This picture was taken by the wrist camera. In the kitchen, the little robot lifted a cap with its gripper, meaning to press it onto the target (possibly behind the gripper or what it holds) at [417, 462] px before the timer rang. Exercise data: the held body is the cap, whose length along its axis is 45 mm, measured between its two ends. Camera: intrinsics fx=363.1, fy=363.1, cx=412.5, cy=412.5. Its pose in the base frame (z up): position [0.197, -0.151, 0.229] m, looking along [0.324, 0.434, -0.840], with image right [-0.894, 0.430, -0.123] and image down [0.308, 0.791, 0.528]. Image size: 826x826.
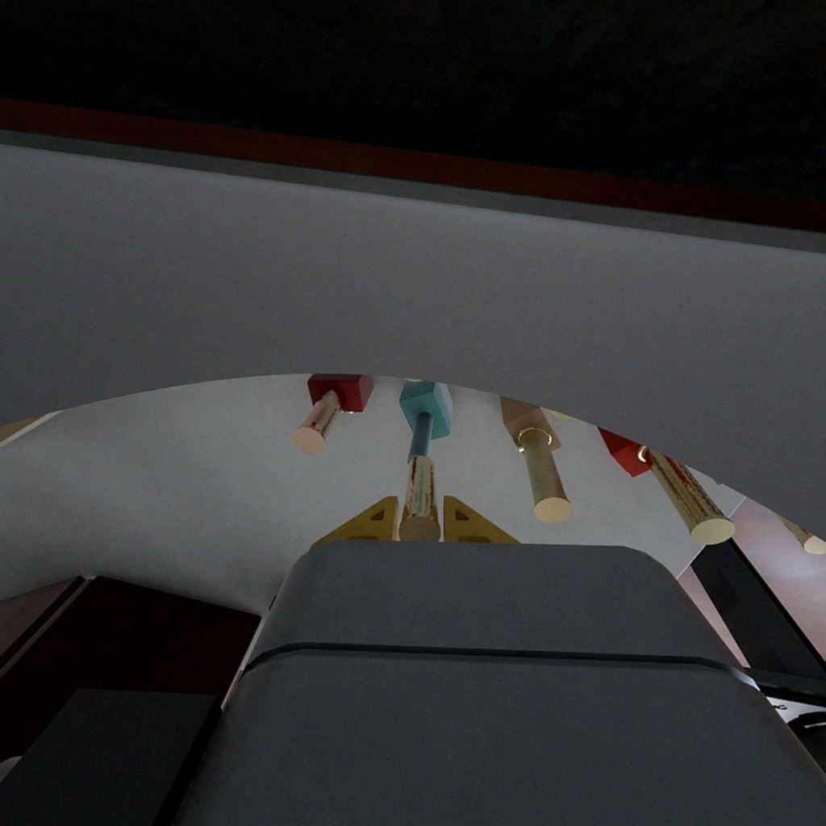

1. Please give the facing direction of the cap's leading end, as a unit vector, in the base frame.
[0.15, 0.13, -0.98]
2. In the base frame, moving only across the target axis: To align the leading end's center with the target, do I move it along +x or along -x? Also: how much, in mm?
2.6 mm +x
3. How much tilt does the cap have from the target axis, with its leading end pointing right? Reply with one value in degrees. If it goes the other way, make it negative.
-3
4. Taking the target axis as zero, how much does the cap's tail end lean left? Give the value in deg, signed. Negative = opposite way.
-3
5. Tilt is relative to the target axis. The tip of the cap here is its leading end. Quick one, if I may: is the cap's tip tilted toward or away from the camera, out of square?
Away
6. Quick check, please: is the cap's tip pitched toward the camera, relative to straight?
No
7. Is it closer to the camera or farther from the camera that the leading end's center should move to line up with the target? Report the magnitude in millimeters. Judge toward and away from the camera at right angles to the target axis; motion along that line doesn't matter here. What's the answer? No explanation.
0.6 mm farther
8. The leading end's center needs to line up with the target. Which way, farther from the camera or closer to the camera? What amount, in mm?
0.6 mm farther
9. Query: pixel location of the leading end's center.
(421, 468)
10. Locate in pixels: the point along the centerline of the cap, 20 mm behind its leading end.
(421, 492)
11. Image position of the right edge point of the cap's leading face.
(435, 469)
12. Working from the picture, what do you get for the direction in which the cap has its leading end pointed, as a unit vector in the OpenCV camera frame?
[0.04, -0.37, 0.93]
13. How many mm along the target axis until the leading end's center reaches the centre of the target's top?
4.2 mm
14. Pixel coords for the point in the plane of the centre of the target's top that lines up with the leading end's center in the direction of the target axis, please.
(422, 462)
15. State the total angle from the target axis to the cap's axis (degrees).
12
